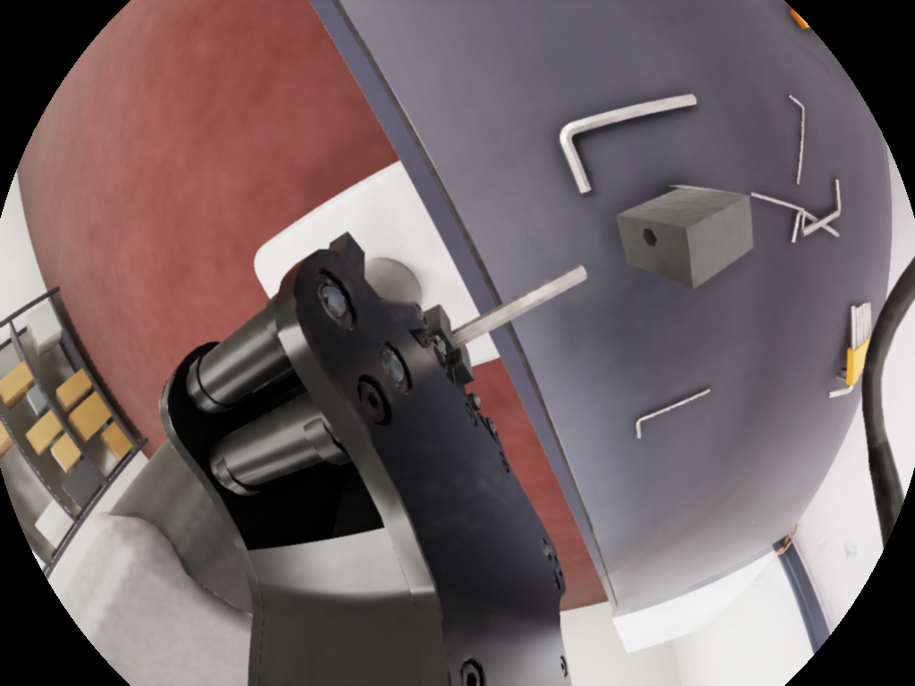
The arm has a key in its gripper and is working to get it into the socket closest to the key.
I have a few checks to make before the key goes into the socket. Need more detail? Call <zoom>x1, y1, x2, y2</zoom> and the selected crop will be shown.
<zoom>460, 130, 710, 380</zoom>
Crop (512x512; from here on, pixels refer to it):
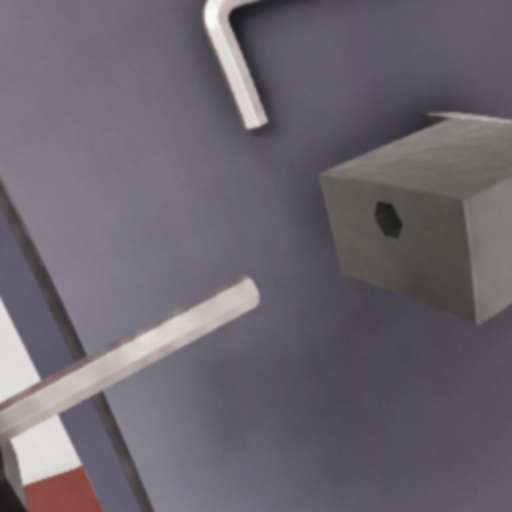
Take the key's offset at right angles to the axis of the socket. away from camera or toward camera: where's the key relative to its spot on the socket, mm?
toward camera, 4.1 mm
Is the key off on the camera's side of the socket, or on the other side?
the camera's side
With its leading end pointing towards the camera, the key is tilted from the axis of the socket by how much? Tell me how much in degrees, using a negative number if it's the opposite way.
5
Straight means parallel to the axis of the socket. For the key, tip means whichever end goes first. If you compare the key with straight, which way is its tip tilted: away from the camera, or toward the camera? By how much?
Toward the camera, 5 degrees
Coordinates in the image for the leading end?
(251, 288)
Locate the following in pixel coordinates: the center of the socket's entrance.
(387, 220)
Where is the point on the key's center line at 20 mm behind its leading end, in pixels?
(137, 349)
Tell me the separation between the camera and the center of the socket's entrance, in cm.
12.4 cm
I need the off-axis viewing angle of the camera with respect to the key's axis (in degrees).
69
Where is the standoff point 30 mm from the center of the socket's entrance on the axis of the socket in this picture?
(257, 285)
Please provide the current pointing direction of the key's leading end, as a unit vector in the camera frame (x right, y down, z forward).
[0.88, -0.47, -0.08]
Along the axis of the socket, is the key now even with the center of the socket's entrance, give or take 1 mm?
No
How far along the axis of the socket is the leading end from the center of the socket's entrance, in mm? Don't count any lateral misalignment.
33.2 mm
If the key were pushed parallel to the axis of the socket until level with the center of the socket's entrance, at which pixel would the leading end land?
(400, 213)
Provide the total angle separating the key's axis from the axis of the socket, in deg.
5
